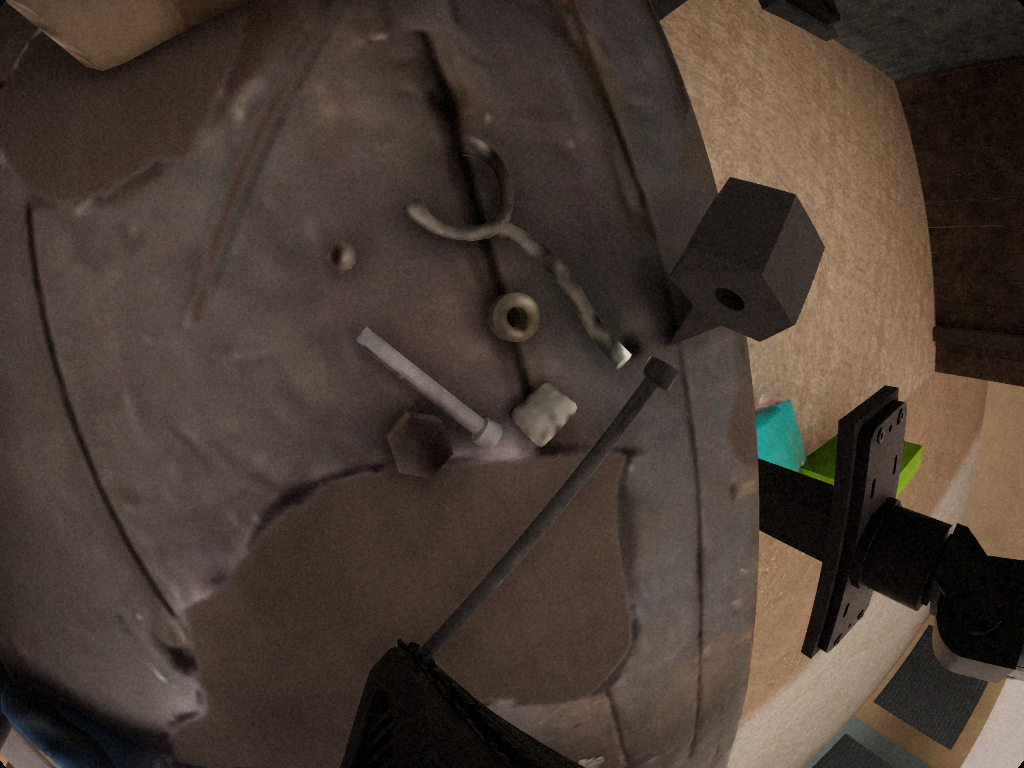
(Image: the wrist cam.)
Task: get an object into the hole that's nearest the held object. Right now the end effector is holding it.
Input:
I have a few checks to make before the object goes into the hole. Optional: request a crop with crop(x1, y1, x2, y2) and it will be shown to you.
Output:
crop(490, 190, 820, 520)
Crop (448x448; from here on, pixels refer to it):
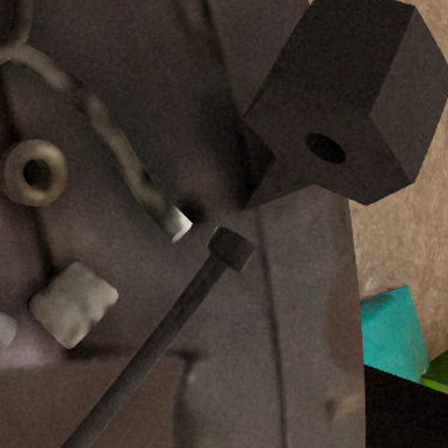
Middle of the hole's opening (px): [324, 148]
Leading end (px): [237, 236]
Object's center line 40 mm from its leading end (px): [93, 430]
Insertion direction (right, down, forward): [0.56, -0.82, 0.08]
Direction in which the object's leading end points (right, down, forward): [0.60, -0.80, -0.03]
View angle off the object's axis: 78°
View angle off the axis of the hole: 61°
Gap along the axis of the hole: 23 mm
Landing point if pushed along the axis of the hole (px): [298, 129]
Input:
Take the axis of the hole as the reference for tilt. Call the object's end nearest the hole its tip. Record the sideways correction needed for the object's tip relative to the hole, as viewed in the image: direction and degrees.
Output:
Left, 4°
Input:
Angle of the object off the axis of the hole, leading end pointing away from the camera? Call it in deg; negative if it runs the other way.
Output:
-5
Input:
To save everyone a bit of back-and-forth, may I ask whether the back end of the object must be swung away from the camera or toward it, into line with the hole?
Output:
Toward
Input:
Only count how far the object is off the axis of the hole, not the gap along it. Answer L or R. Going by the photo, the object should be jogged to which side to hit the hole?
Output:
R
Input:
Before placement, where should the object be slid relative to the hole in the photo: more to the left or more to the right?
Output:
It should be slid more to the right.
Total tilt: 7°
